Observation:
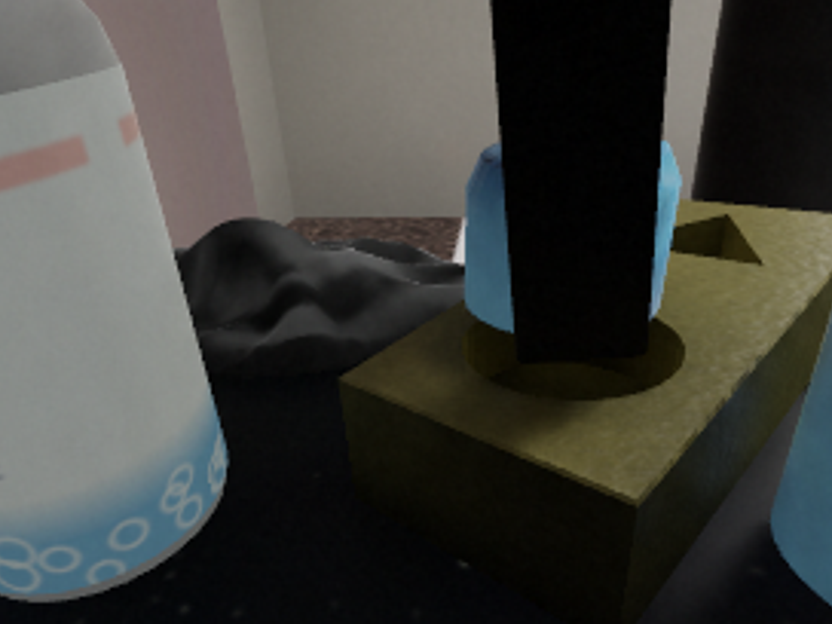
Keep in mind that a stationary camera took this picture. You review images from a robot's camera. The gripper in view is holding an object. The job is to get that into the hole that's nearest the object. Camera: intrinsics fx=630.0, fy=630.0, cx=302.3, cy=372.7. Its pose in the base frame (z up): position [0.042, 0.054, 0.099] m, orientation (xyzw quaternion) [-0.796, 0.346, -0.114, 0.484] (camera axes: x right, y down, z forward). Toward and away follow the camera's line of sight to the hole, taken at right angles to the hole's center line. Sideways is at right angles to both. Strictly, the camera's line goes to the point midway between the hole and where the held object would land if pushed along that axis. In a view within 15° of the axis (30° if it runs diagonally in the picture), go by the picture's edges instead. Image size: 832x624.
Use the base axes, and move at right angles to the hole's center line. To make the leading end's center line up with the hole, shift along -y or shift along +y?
-y
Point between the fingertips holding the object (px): (566, 292)
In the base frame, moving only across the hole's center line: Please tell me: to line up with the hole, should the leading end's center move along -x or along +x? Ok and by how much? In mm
10.9 mm -x
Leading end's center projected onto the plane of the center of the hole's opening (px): (556, 312)
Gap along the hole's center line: 4.0 mm
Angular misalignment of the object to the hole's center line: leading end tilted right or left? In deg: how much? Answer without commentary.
2° left
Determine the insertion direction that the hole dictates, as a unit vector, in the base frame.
[0.00, 0.00, -1.00]
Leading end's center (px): (557, 295)
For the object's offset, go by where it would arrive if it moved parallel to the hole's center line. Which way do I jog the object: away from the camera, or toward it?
toward
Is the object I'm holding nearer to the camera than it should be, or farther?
It's farther than it should be.
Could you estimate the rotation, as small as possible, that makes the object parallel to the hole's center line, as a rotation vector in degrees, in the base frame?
[-1, -1, 0]
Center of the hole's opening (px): (567, 343)
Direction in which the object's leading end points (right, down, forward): [0.13, 0.85, 0.52]
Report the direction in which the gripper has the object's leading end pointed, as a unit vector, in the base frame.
[-0.01, 0.03, -1.00]
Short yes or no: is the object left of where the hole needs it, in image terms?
Yes
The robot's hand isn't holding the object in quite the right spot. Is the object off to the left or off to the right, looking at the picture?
It's off to the left.
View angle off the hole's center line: 61°
